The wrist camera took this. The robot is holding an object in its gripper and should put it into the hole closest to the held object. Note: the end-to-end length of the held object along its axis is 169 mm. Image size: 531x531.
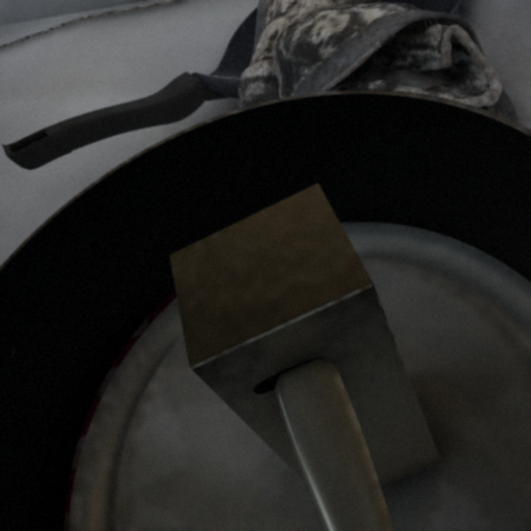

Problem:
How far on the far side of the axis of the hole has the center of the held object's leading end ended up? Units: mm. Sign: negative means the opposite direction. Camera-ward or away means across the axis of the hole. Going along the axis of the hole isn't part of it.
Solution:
-5
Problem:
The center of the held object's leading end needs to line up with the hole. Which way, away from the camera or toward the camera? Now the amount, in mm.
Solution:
away, 5 mm
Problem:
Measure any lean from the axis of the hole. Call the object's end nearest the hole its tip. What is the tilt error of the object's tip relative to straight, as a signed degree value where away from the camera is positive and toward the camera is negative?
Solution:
-8°
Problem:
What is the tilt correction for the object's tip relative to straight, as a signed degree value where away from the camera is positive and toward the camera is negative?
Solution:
+8°
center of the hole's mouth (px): (289, 375)
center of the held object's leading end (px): (300, 367)
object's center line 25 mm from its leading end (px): (341, 480)
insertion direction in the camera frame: [-0.24, -0.68, 0.69]
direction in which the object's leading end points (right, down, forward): [-0.28, -0.76, 0.59]
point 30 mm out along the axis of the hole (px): (332, 504)
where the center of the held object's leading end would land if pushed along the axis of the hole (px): (297, 360)
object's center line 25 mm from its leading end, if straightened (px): (339, 475)
